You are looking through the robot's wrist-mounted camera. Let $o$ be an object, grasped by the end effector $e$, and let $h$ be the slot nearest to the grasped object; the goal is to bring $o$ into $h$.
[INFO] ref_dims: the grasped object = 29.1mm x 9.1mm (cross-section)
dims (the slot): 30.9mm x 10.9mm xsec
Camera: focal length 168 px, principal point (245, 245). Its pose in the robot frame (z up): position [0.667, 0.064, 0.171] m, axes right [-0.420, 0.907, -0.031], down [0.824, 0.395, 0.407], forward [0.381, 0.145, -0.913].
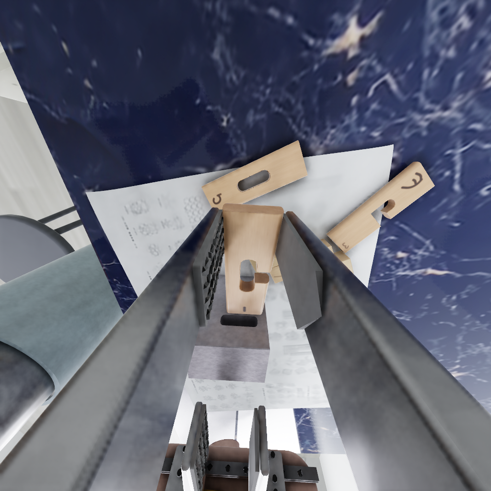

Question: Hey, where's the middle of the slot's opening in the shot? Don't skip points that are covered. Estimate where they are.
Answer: (239, 320)
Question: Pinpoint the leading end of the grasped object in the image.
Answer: (244, 309)
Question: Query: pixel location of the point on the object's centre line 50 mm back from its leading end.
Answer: (248, 266)
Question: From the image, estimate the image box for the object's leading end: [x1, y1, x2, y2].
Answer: [226, 303, 262, 315]
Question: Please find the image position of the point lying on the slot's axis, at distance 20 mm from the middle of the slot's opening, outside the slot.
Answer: (239, 302)
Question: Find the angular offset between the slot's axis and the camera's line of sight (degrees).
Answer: 42°
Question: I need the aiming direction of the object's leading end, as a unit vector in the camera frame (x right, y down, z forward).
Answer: [-0.05, 0.77, 0.63]
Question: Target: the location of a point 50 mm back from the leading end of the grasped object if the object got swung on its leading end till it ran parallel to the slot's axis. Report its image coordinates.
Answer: (248, 254)
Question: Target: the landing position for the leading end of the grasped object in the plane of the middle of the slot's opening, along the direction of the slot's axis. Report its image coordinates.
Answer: (243, 319)
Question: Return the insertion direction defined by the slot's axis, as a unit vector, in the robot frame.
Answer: [0.93, 0.37, 0.00]
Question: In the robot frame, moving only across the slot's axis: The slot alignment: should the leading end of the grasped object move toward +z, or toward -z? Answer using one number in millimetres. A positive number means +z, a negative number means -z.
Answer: 1.9
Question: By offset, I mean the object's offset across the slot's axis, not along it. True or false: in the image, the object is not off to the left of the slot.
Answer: True
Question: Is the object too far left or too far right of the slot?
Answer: right
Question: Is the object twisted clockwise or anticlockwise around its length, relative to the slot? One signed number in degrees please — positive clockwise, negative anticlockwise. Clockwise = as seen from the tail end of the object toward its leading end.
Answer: -1
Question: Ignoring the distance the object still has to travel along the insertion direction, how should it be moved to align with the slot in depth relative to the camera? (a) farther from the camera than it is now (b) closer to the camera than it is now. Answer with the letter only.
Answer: b
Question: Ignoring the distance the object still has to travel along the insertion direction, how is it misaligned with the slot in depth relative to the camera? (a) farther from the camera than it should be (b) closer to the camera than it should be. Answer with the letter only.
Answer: a
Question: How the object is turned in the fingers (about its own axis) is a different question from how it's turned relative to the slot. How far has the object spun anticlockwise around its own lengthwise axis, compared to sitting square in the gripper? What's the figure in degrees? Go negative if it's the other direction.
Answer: -1
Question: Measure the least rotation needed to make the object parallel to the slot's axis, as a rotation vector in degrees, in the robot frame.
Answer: [6, -14, 0]
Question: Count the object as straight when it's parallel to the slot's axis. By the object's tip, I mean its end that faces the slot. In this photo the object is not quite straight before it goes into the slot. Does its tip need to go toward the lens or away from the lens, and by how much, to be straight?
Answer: Toward the lens, 15°
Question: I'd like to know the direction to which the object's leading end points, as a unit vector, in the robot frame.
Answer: [0.90, 0.35, -0.26]
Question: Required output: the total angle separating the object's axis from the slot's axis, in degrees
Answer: 15°
